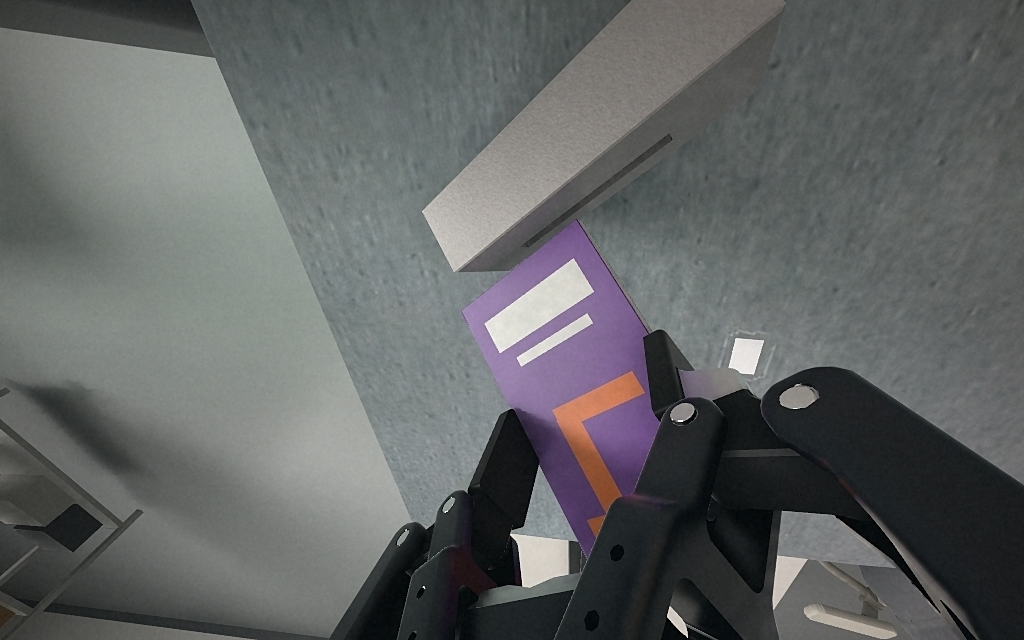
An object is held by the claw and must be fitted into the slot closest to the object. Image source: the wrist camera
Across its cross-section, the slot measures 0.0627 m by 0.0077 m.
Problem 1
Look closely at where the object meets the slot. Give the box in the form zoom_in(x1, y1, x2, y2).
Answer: zoom_in(300, 20, 790, 510)
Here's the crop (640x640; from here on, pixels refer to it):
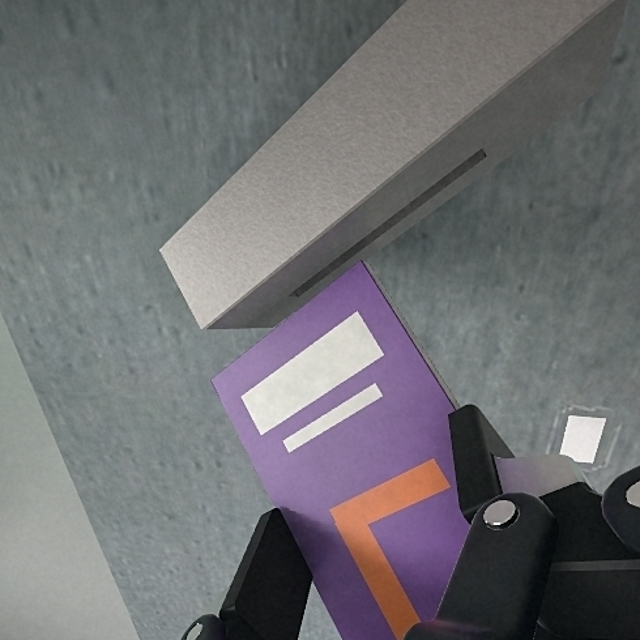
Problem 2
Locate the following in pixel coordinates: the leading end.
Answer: (282, 326)
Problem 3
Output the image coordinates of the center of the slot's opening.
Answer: (377, 232)
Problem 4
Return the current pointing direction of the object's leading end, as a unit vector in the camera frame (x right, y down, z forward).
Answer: [-0.47, -0.86, 0.21]
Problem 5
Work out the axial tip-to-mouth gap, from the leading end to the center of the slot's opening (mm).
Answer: 8 mm
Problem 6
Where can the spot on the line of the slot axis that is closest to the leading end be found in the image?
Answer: (391, 255)
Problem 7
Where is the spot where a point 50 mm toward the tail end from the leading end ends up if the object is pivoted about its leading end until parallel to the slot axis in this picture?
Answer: (363, 474)
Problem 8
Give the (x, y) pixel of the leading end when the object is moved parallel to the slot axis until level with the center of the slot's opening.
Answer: (270, 305)
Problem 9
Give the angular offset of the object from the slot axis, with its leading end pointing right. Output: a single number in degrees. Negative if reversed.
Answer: -1
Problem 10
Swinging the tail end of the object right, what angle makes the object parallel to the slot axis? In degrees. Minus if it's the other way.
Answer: -1
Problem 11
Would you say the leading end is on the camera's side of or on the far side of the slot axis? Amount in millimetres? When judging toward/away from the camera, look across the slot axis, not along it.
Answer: far side, 5 mm
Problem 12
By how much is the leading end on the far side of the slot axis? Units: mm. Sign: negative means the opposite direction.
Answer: 5
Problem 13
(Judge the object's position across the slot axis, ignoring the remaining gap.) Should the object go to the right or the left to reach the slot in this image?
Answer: The right
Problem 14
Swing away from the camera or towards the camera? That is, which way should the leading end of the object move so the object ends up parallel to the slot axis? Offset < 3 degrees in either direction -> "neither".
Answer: towards
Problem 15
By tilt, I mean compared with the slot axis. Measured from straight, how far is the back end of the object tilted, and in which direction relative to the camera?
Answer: 5°, toward the camera
